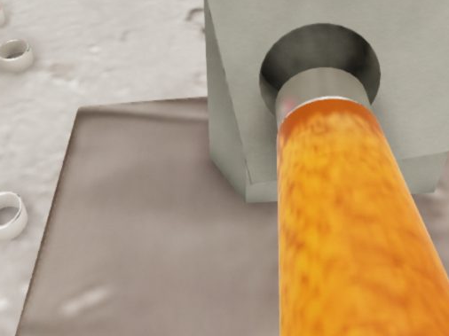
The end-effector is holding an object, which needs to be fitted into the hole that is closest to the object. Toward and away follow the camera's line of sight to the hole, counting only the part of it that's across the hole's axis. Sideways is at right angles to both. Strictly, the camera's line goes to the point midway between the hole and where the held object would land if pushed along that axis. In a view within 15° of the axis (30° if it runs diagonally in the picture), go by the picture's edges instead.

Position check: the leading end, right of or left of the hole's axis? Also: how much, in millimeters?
left, 1.1 mm
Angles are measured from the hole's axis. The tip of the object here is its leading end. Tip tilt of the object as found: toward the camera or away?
As found, the tip is tilted 11° toward the camera.
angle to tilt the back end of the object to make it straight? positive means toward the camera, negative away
+11°
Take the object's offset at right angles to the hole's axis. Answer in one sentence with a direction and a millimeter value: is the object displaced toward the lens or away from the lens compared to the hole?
It is displaced 2.4 mm away from the lens.
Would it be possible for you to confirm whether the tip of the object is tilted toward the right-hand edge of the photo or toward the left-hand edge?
It is tilted toward the right-hand edge.
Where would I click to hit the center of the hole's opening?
(319, 79)
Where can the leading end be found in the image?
(319, 98)
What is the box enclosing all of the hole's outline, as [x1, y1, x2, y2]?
[259, 23, 380, 132]
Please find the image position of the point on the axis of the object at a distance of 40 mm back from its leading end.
(360, 285)
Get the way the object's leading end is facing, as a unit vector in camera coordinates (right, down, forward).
[0.03, -0.52, 0.85]
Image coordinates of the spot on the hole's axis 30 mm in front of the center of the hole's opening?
(349, 166)
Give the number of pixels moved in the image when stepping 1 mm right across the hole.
5.1
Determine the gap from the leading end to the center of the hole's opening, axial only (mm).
3.1 mm
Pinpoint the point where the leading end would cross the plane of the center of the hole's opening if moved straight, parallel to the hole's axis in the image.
(317, 91)
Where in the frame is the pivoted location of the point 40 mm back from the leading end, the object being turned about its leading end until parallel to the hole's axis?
(365, 241)
